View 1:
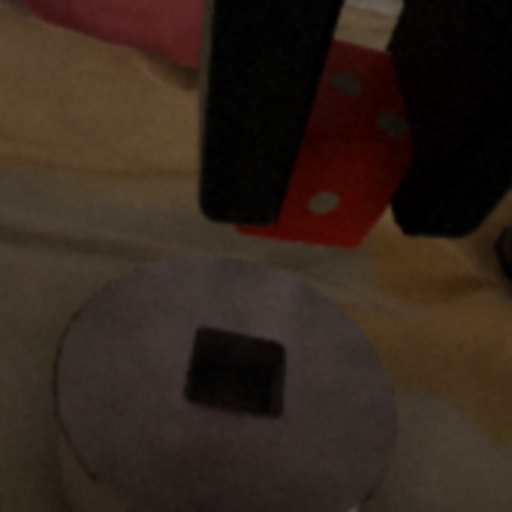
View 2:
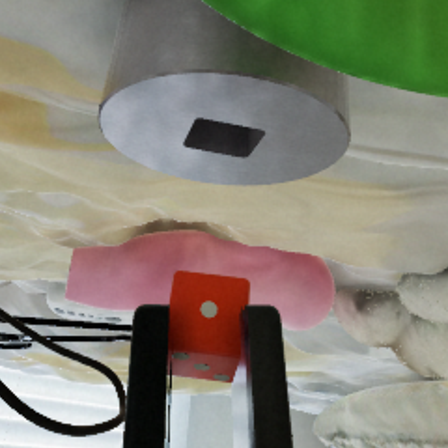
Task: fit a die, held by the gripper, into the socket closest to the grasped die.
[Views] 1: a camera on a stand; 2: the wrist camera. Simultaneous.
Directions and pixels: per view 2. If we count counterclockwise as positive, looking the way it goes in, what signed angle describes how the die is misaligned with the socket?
10°

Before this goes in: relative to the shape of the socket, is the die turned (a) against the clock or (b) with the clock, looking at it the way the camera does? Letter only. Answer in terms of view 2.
a

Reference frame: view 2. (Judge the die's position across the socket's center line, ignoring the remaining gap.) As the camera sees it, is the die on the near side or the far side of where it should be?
the far side

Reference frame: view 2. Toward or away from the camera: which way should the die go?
Toward the camera

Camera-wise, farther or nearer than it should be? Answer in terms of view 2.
Farther

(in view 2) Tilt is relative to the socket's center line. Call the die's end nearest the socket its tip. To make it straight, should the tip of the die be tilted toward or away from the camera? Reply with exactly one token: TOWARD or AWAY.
TOWARD

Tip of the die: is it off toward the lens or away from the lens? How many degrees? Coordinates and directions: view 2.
Away from the lens, 14°
